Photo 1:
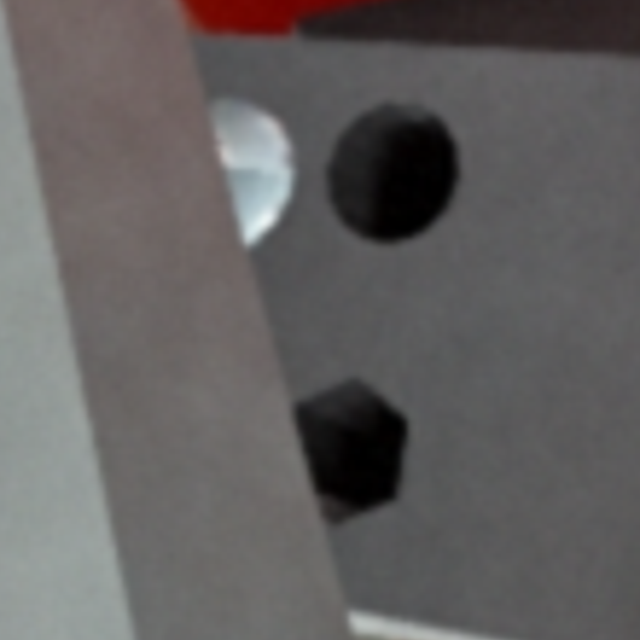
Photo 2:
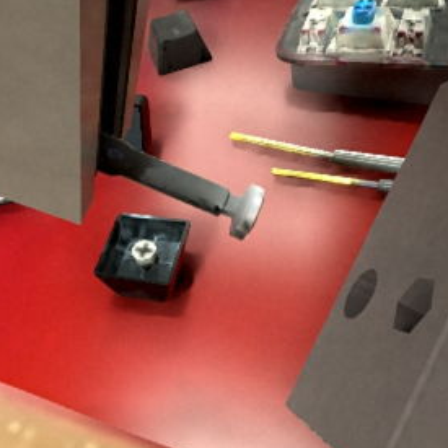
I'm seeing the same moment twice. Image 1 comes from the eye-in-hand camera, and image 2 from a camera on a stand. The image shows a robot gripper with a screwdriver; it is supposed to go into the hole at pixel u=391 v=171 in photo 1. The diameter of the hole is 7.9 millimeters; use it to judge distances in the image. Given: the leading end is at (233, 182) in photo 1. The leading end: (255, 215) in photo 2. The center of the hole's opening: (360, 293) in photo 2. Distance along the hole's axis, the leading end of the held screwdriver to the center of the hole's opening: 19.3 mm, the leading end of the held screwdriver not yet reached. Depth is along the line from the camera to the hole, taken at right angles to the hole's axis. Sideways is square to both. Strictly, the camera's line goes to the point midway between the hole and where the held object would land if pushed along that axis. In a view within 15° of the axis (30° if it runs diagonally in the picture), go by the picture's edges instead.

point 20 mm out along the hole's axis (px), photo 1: (214, 59)
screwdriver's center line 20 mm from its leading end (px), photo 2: (106, 154)
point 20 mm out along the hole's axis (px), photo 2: (234, 228)
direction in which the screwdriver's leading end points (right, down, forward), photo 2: [0.92, 0.38, 0.07]
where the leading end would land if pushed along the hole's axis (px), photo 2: (384, 284)
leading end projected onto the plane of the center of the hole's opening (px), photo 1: (406, 279)
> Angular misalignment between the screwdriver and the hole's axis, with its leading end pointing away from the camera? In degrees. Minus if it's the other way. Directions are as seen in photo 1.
-6
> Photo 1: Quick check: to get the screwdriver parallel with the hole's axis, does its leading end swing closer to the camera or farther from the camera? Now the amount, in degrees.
farther, 6°
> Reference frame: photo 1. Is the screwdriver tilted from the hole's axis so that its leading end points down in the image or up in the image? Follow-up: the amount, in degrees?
down, 1°
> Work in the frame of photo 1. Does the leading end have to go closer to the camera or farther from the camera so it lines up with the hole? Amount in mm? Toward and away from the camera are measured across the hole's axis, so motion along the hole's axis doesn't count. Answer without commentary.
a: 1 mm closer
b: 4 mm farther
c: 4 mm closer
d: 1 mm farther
b
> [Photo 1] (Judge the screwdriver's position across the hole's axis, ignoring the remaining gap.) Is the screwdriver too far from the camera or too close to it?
Too close to the camera, by 4 mm.
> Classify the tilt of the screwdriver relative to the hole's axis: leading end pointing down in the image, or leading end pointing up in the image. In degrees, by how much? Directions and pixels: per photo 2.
up, 5°
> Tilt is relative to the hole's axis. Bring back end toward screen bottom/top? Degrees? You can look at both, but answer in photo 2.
Toward screen top, 5°
